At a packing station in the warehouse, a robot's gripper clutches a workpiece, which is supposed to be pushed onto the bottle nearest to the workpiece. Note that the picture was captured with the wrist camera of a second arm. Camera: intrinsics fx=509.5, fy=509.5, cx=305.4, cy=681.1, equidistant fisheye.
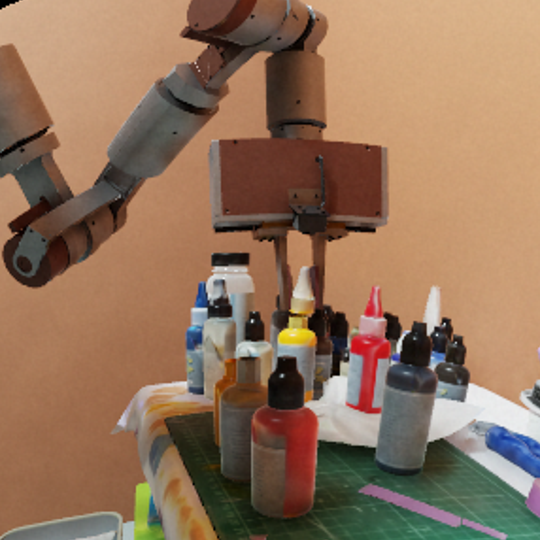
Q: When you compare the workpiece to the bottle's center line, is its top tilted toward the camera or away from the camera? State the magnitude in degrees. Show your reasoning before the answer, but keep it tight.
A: If it were straight, the workpiece would be seen about 84° from end-on
It's seen about 75° from end-on
Its top leans 84 - 75 = 9° toward the camera, so its leading end points away from the camera
Final answer: 9° toward
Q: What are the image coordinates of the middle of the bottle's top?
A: (298, 316)
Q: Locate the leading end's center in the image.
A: (301, 311)
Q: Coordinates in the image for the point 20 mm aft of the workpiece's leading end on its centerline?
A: (303, 292)
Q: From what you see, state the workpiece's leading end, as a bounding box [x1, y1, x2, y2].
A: [289, 308, 313, 314]
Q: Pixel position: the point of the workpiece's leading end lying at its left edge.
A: (288, 310)
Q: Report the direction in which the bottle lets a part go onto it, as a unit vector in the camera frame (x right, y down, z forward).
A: [-0.06, 0.68, 0.73]
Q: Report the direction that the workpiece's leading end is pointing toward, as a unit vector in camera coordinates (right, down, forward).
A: [-0.09, 0.55, 0.83]
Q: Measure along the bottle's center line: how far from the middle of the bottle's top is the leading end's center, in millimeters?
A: 4.7 mm
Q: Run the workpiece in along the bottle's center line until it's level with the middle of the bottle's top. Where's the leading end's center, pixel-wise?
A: (301, 316)
